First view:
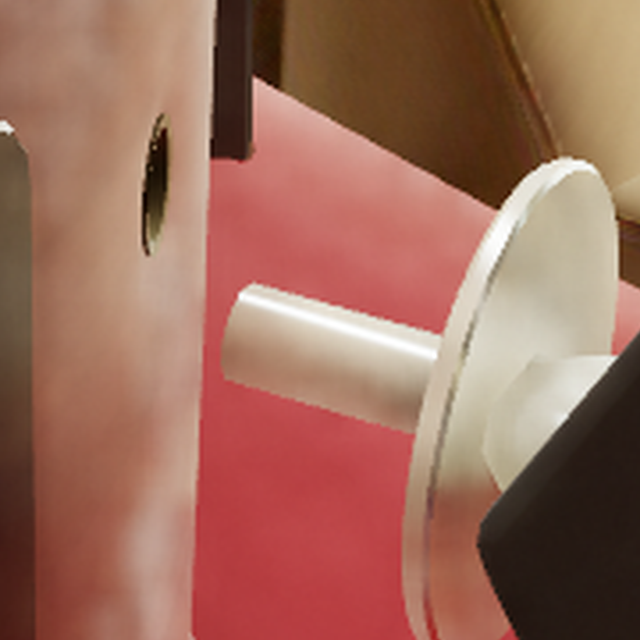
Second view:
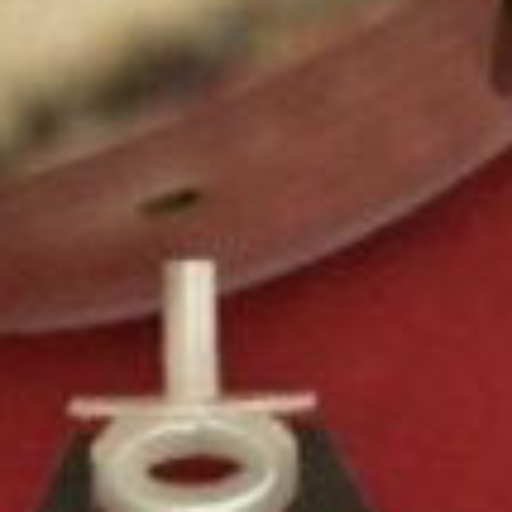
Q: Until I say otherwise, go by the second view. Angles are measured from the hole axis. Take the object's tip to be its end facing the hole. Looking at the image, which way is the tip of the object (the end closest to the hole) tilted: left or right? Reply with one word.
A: right

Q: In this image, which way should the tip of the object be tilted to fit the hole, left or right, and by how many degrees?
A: Left, 16 degrees

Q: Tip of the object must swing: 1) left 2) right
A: 1

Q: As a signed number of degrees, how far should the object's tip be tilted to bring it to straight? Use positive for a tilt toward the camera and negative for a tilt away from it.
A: -5°

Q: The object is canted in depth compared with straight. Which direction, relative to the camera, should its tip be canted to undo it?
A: Away from the camera

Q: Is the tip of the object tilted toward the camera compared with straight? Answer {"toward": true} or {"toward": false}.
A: {"toward": true}

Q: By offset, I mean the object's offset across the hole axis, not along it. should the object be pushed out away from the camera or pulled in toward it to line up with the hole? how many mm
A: pulled in toward the camera, 8 mm
